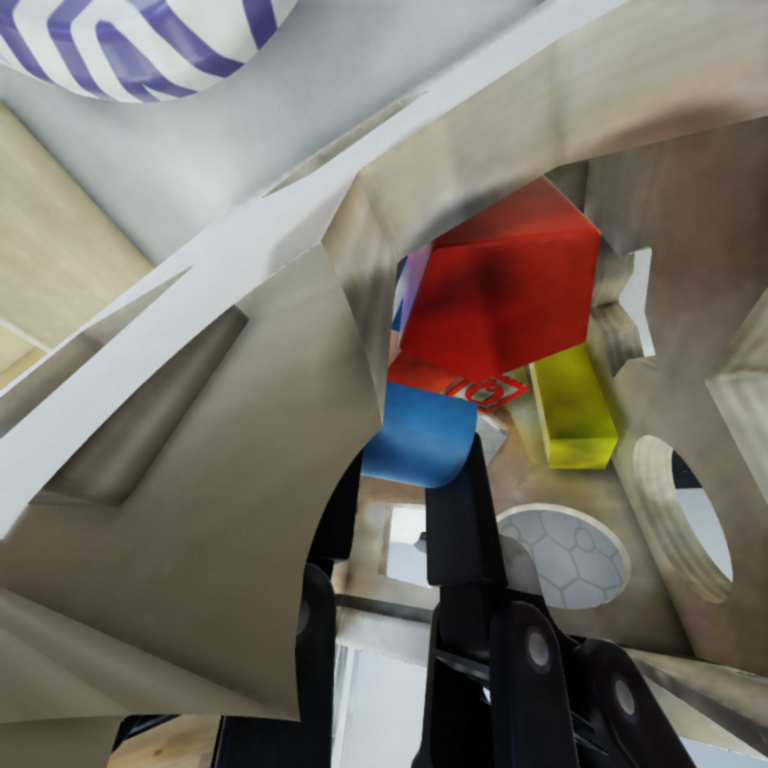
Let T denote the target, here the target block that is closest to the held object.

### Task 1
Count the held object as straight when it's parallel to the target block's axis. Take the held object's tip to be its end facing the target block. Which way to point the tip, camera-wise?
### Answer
Away from the camera.
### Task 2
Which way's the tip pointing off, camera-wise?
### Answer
Toward the camera.
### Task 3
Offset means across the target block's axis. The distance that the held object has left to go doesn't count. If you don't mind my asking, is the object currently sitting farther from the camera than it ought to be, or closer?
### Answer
closer
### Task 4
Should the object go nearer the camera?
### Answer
No
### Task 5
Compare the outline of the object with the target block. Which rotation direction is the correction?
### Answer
Clockwise
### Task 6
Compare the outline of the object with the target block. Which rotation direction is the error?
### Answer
Counterclockwise
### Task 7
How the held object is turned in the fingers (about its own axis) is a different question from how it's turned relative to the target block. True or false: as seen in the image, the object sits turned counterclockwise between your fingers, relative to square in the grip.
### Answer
True
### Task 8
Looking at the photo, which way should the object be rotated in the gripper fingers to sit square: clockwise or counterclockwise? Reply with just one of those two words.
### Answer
clockwise
